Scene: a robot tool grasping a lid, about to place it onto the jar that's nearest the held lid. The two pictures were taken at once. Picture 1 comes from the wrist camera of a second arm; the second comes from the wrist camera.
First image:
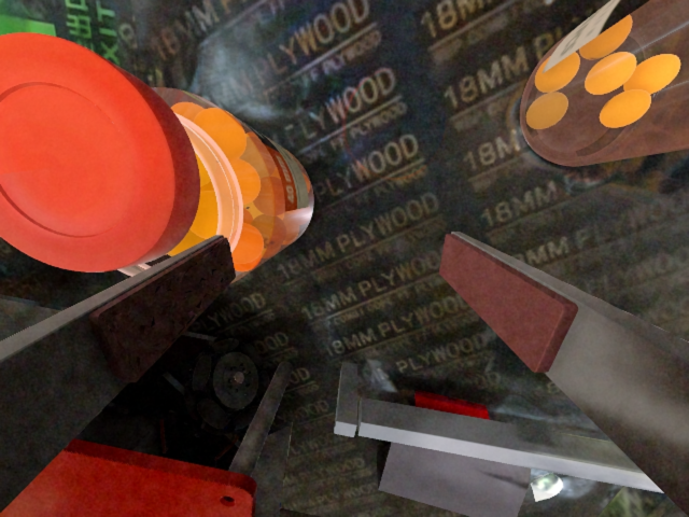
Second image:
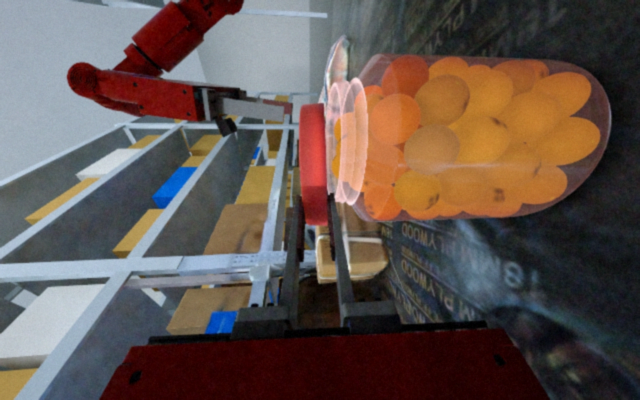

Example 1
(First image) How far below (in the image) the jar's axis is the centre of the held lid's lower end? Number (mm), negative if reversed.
-18.7
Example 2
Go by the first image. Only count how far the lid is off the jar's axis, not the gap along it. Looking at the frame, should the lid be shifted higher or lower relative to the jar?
Lower
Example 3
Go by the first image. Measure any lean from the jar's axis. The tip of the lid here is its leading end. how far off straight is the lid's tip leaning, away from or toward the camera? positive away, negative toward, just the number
+4°
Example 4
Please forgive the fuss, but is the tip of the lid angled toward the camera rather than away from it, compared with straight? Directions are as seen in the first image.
No
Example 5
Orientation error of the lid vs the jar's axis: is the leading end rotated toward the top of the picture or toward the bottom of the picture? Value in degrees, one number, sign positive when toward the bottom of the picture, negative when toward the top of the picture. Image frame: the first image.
3
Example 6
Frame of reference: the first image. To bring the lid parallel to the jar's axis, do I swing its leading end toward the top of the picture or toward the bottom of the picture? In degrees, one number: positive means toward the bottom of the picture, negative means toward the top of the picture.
-3
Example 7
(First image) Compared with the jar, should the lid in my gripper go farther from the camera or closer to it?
It should go closer to the camera.
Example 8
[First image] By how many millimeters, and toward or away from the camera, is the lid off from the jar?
13.5 mm away from the camera.
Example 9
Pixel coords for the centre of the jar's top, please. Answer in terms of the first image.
(138,202)
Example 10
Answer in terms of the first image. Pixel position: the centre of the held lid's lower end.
(101,171)
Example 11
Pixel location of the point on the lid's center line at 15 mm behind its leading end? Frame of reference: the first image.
(73,167)
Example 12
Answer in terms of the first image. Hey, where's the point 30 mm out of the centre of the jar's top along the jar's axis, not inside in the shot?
(87,203)
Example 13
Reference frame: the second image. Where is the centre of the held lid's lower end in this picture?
(325,167)
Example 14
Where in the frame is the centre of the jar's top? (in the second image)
(331,146)
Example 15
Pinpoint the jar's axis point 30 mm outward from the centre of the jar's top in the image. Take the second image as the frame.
(303,146)
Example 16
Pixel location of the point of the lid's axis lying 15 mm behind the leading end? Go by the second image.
(311,167)
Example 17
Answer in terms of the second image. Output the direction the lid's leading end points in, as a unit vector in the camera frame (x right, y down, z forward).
[1.00, -0.03, -0.01]
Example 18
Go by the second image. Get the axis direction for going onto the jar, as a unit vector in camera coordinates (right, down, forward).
[1.00, -0.02, 0.08]
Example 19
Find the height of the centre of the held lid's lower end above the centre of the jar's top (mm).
7.2
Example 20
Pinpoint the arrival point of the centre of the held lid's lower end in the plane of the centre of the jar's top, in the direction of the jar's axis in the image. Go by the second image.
(331,167)
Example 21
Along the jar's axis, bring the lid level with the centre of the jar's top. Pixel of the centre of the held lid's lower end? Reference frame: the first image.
(113,173)
